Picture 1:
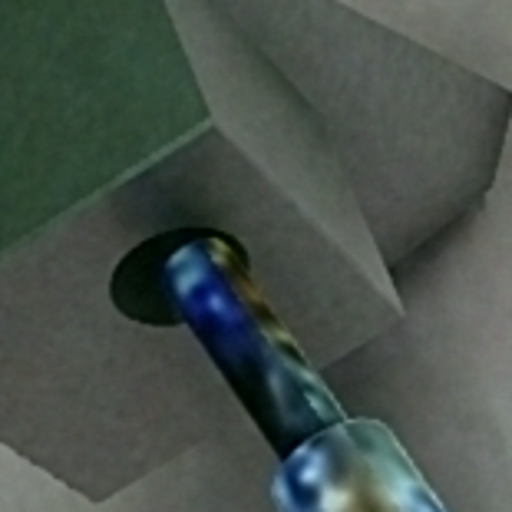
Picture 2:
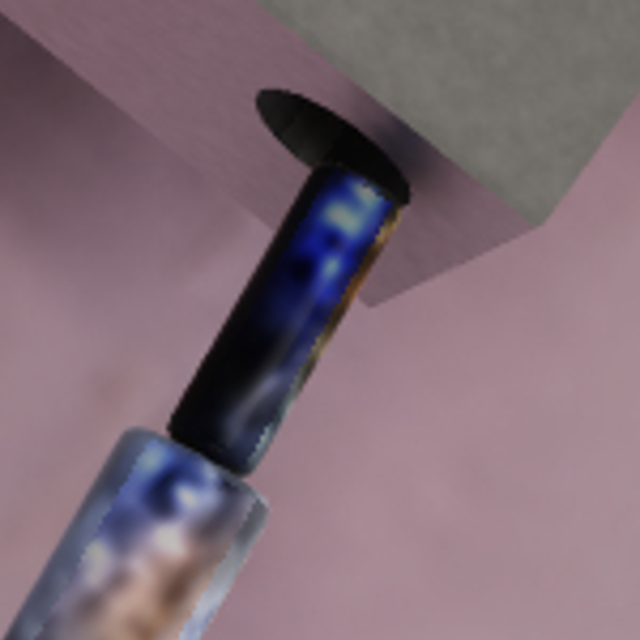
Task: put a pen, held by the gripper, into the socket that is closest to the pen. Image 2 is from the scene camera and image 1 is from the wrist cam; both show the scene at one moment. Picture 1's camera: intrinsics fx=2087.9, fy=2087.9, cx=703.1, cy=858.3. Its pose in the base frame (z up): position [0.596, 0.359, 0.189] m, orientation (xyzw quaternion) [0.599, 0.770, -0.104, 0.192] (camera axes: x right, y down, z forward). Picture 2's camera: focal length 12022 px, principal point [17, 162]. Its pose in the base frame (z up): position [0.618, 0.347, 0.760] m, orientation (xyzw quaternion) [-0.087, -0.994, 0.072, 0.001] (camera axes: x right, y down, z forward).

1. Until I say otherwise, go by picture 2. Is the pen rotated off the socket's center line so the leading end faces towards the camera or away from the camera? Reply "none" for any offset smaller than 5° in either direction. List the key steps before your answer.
If it were straight, the pen would be seen about 71° from end-on
It's seen about 85° from end-on
Its rear end leans 85 - 71 = 14° away from the camera, so its leading end points towards the camera
Answer: Towards
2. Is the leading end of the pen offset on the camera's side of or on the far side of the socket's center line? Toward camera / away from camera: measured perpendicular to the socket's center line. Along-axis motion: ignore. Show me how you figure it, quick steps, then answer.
Picture 2: leading end at [364, 179], socket at [333, 148]
Picture 1: leading end at [190, 258], socket at [180, 277]
Let g be the gap along the axis, d the offset away from picture 2's camera, and s the offset to the right in picture 2
s ≈ 2.6 mm
In picture 2 it looks 0.4 mm out along the axis: 0.95 g + 0.32 d = 0.4
In picture 1 it looks 1.2 mm across the axis (right is positive): 0.48 d + 0.88 s = 1.2
Solving: g = 1.2 mm, d = -2.3 mm
Answer: Camera's side
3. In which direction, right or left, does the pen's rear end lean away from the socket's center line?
Right
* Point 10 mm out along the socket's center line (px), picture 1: [219, 378]
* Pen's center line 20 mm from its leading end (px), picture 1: [330, 464]
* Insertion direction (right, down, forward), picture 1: [-0.38, -0.86, 0.33]
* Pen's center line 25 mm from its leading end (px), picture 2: [154, 546]
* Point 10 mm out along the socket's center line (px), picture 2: [239, 278]
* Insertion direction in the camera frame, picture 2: [0.56, -0.77, 0.31]
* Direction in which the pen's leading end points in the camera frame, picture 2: [0.50, -0.86, 0.07]
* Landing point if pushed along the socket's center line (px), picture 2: [375, 164]
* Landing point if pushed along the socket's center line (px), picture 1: [185, 247]
